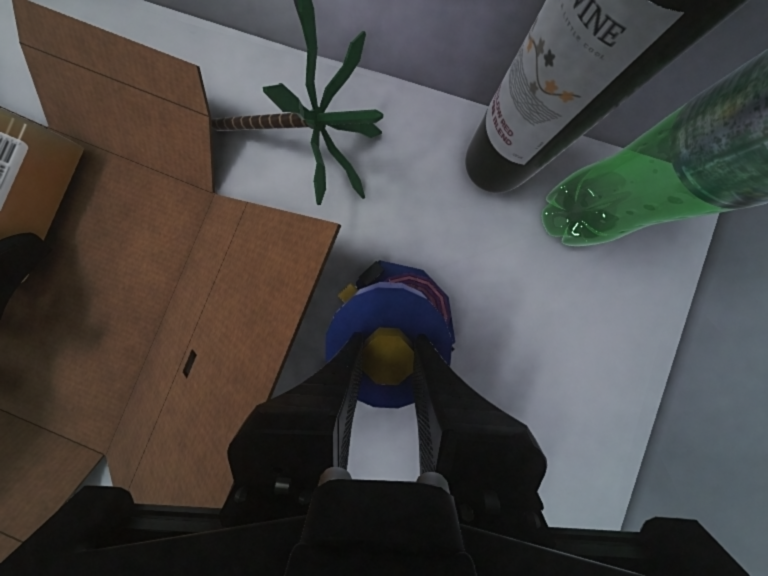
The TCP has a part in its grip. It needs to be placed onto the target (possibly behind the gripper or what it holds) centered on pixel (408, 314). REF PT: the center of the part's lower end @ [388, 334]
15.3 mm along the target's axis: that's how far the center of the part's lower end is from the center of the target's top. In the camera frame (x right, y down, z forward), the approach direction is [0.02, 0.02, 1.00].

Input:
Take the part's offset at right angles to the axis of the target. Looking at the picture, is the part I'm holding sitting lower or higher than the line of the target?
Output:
lower
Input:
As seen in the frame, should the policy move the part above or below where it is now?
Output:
Above
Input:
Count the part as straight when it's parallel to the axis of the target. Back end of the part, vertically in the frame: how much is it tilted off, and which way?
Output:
9°, down
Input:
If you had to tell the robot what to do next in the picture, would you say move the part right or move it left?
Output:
I'd say move it right.
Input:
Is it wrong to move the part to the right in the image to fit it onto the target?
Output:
No
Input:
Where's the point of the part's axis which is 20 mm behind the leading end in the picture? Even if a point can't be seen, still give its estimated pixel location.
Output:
[388, 345]
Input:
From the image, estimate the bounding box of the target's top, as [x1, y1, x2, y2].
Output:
[366, 273, 450, 357]
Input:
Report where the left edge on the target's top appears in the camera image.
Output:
[365, 314]
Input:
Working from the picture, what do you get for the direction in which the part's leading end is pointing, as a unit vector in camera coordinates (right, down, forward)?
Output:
[0.03, -0.14, 0.99]
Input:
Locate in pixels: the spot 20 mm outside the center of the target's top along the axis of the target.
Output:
[410, 317]
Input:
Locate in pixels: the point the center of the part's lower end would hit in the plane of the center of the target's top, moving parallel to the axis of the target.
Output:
[388, 330]
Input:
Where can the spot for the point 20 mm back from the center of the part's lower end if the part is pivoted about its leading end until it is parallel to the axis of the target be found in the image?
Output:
[388, 340]
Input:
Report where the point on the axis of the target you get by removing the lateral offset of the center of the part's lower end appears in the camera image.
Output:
[410, 317]
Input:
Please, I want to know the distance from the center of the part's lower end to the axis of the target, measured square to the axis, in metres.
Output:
0.0186 m
